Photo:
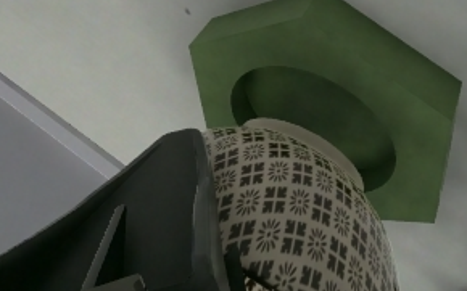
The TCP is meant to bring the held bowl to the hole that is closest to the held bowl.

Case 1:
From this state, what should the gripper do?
Swing the held bowl's rear end 6° toward the viewer, pivoting on its leading end. Move the held bowl 2.0 mm to the left and 10.7 mm away from the viewer. Then slide it straight in.
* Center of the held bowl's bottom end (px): (299, 160)
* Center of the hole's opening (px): (307, 133)
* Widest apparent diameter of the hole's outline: 182 px
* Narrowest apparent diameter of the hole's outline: 103 px
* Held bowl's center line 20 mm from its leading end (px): (278, 205)
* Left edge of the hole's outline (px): (231, 91)
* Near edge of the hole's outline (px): (332, 81)
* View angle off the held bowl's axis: 64°
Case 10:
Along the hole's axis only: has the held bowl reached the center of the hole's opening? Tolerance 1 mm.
No
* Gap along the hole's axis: 20.8 mm
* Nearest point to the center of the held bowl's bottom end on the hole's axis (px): (288, 170)
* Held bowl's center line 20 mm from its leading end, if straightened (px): (278, 202)
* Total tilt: 6°
